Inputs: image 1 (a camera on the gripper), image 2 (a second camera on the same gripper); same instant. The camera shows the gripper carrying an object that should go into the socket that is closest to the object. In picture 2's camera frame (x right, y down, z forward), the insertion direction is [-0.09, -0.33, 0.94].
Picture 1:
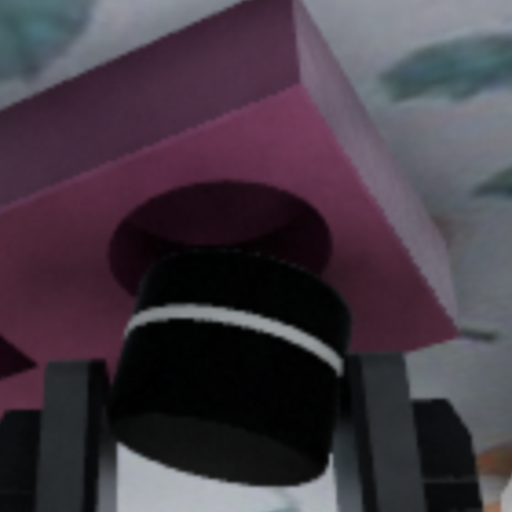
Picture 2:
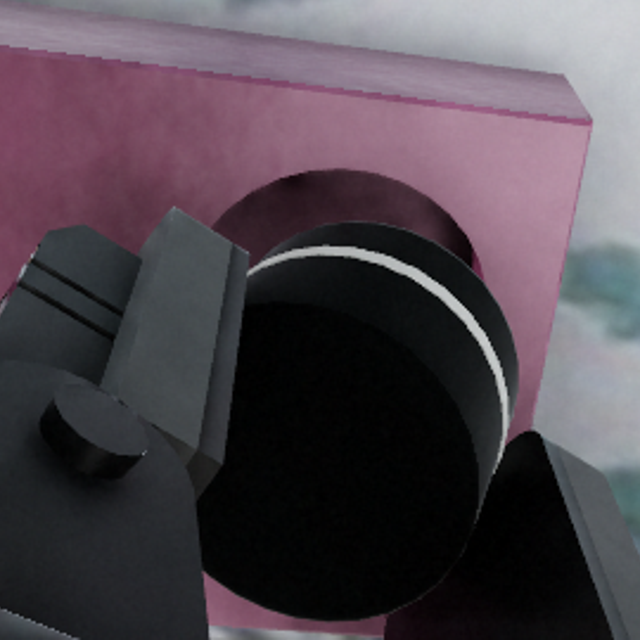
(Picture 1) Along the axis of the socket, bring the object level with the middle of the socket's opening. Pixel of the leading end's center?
[245, 246]

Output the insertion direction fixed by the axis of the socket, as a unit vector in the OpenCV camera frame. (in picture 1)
[-0.04, -0.88, 0.47]

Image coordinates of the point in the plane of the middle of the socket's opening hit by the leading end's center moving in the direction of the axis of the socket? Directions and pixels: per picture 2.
[372, 318]

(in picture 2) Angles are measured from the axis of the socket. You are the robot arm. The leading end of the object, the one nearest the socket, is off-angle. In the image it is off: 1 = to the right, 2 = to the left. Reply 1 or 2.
1

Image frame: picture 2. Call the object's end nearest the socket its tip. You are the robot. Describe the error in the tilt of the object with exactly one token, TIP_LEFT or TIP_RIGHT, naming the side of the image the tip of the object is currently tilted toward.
TIP_RIGHT

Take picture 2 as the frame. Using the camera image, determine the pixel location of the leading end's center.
[376, 354]

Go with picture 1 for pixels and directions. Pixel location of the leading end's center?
[249, 294]

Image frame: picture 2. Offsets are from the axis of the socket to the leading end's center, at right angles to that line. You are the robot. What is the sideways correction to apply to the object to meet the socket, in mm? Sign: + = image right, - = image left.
-3.5 mm

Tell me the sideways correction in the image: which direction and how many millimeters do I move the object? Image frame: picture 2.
Left, 3.5 mm

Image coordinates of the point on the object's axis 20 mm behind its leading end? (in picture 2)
[303, 468]

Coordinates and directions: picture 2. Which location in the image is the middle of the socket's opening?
[335, 312]

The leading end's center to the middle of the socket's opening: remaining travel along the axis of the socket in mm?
7.4 mm

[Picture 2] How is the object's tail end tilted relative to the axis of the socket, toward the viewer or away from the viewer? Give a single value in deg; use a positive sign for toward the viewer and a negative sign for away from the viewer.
1

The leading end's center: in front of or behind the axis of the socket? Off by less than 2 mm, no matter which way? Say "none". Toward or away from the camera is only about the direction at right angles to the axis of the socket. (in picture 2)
none

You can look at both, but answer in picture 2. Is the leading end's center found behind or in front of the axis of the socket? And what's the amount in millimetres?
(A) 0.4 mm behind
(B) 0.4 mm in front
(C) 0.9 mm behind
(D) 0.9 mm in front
C

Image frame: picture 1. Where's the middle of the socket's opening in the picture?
[219, 254]

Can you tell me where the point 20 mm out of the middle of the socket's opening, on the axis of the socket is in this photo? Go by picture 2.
[340, 418]

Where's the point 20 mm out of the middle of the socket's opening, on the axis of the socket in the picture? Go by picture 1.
[228, 388]

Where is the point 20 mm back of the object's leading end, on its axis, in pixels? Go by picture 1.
[214, 444]
